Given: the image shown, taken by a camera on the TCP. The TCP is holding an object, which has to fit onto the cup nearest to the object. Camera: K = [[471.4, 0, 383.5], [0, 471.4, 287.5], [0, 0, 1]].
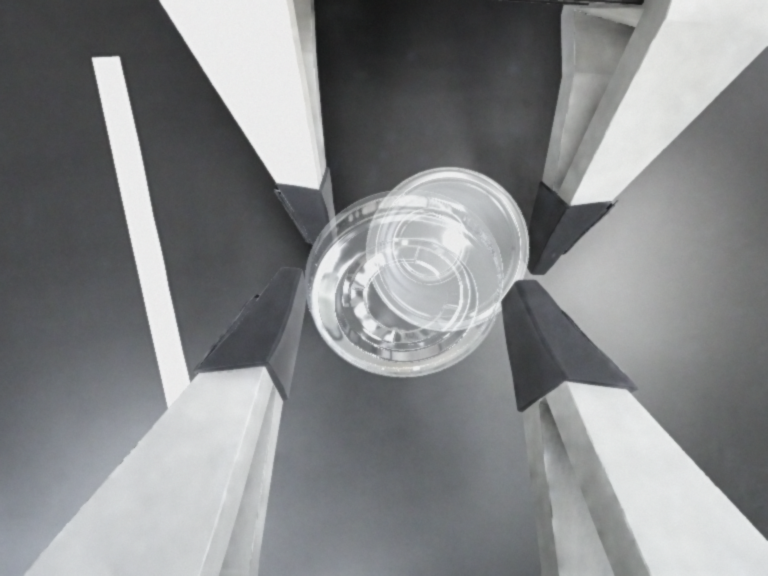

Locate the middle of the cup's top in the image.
(448, 251)
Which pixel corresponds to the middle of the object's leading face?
(404, 287)
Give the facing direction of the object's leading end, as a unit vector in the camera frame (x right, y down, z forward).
[-0.02, -0.48, 0.88]
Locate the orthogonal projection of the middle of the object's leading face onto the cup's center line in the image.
(458, 254)
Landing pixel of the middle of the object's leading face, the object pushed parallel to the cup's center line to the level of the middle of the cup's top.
(399, 280)
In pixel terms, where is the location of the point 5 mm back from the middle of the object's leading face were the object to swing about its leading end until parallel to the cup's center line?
(405, 290)
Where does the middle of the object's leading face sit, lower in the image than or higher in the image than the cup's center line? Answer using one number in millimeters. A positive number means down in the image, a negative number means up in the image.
7.9
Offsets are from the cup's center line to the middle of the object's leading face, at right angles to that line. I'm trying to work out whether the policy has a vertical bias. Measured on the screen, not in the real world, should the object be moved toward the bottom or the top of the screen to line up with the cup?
Top
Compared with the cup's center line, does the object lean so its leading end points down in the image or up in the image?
Up
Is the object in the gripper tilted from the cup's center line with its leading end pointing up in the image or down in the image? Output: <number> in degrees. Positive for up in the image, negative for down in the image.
21
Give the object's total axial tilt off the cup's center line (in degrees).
21°
